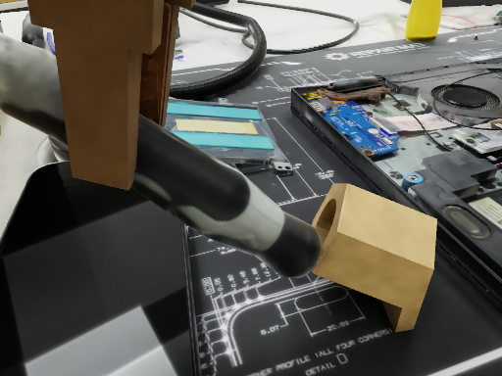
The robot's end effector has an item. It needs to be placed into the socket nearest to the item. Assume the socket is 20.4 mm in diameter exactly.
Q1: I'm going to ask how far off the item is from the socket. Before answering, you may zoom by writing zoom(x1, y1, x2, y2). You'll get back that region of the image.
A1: zoom(90, 76, 390, 376)
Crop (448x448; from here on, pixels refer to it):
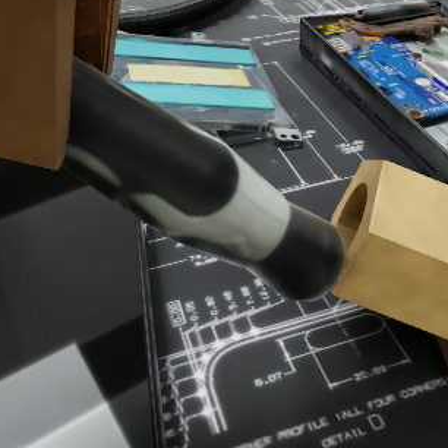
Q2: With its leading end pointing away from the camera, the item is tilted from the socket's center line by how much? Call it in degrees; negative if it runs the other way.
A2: 18
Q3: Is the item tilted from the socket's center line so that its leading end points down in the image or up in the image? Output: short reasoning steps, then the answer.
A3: Leading end at [321, 268]
50 mm back along its center line: [122, 143]
If it were straight, that would be at [101, 183]
The difference has a component of 45.0 px up in the image
At about 5.07 px/mm, that's 45.0 / 5.07 = 8.9 mm
Its back end leans asin(8.9 / 50) = 10° that way, so its leading end points down in the image
Answer: down
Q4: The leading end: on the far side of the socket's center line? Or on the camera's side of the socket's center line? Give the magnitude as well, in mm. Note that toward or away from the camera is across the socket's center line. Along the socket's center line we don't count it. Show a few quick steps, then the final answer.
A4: Leading end at [321, 268], socket at [348, 222]
Gap along the axis ≈ 5.1 mm
Pushed straight in, it lands at [343, 277]
Its miss has a component of 14.7 px towards the camera
Scale that way ≈ 1.17 px/mm
Offset = 14.7 / 1.17 = 12.6 mm
Answer: 12.6 mm to the camera's side
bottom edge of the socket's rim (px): [332, 263]
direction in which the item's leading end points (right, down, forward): [0.79, 0.52, 0.33]
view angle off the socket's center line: 76°
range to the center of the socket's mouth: 14.1 cm
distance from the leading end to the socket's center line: 17.3 mm
